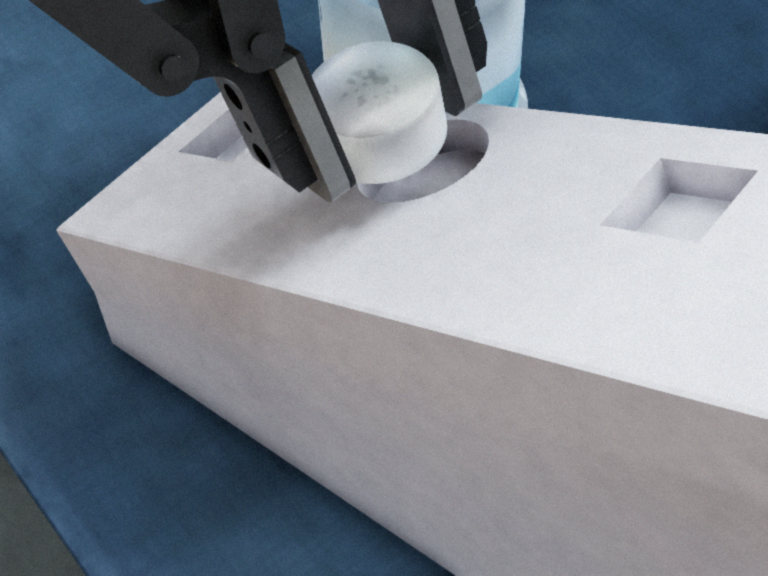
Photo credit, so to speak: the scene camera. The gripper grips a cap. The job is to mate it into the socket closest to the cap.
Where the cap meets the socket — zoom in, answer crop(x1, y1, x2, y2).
crop(270, 0, 570, 300)
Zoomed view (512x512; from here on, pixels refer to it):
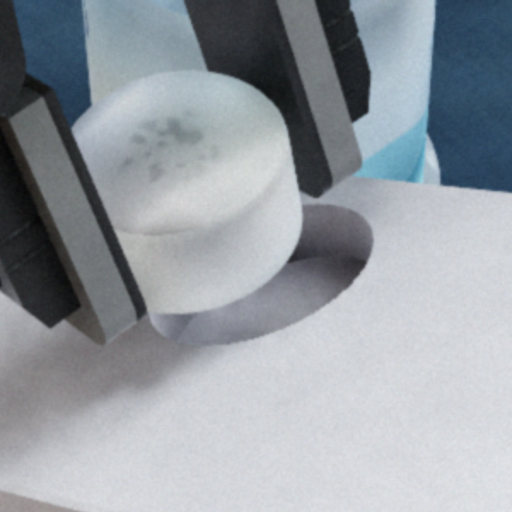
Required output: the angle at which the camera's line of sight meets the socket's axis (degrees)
61.1
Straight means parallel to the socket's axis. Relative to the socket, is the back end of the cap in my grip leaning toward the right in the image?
Yes
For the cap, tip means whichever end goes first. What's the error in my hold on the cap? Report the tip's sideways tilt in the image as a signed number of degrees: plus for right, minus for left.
-7.2°
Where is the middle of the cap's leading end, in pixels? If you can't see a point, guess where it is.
[190, 229]
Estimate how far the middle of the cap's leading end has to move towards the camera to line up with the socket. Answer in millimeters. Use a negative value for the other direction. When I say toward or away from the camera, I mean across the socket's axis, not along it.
-2.7
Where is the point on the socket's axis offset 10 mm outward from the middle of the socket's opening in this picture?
[234, 212]
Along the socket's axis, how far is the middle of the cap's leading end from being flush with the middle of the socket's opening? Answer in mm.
11.6 mm
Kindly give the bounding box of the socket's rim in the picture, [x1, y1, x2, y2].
[148, 204, 373, 345]
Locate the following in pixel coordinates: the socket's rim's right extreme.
[370, 225]
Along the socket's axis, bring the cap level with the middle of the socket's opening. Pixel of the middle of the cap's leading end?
[220, 300]
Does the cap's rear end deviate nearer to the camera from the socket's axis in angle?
yes
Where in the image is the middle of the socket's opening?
[260, 272]
